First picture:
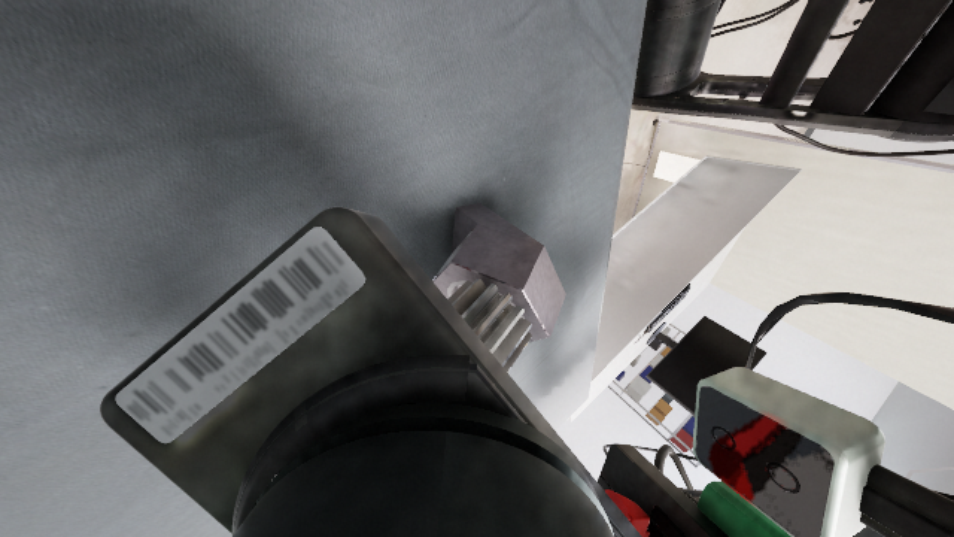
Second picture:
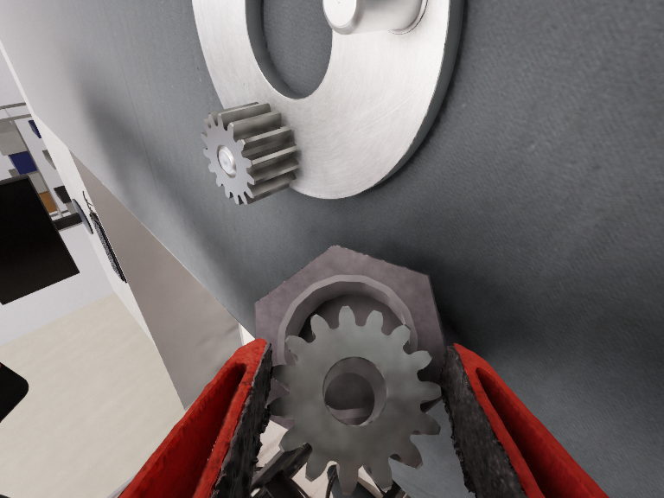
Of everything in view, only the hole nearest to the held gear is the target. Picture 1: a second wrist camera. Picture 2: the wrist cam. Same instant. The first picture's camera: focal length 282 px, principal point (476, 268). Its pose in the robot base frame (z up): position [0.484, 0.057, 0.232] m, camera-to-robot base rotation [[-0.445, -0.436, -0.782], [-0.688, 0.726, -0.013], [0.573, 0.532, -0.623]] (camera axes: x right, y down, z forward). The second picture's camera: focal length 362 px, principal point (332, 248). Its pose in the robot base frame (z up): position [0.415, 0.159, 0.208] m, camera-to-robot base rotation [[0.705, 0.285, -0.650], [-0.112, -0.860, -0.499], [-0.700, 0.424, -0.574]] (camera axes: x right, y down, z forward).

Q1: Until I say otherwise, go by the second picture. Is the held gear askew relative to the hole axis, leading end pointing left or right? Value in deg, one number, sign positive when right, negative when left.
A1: -12
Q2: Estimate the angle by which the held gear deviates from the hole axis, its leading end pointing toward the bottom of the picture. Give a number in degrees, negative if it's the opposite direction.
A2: 1
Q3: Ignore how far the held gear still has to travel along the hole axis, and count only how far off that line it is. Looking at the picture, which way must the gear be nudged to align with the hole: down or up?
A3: Up
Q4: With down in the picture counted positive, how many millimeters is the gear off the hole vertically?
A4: 19.1 mm
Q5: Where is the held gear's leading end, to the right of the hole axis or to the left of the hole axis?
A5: right
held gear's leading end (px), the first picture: (494, 312)
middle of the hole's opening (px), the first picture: (484, 310)
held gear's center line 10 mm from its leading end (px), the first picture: (482, 326)
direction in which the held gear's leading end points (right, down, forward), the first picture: [0.60, -0.57, 0.56]
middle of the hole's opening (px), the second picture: (344, 340)
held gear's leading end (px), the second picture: (349, 398)
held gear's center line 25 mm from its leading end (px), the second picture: (355, 390)
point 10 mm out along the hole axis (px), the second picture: (339, 334)
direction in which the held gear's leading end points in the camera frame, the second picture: [-0.01, 0.45, 0.89]
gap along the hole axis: 7.9 mm
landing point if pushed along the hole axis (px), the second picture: (353, 400)
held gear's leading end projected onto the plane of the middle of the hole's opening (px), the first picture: (500, 300)
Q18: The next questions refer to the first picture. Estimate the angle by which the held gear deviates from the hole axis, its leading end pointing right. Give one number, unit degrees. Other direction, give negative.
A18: 11
